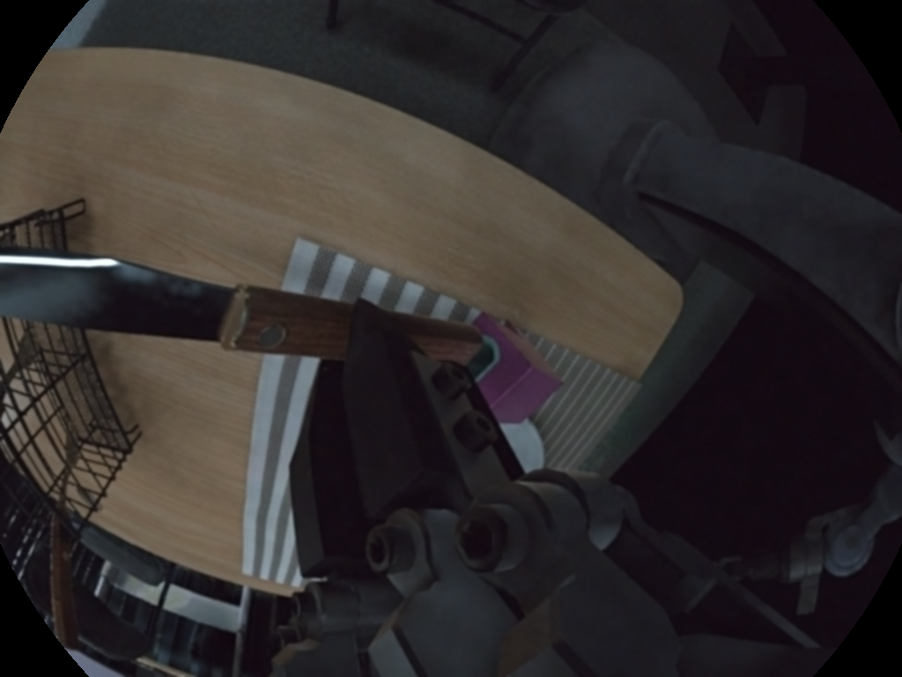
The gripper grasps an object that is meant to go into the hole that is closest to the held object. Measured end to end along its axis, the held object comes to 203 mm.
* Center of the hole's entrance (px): x=474, y=361
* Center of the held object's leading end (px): x=466, y=346
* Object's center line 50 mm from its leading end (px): x=385, y=335
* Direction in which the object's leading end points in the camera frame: [0.52, 0.08, 0.85]
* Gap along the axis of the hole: 8.9 mm
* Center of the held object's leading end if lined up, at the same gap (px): x=464, y=357
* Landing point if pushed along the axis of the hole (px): x=476, y=350
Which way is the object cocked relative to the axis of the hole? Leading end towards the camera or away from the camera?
Away
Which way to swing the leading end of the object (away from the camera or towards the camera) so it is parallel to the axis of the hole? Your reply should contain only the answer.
Towards
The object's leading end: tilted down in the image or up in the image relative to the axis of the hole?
Up
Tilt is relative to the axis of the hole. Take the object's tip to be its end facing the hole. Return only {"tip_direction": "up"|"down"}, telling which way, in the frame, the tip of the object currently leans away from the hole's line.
{"tip_direction": "up"}
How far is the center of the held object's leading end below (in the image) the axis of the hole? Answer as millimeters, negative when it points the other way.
-4.4
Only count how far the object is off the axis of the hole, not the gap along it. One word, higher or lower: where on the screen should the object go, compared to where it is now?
lower
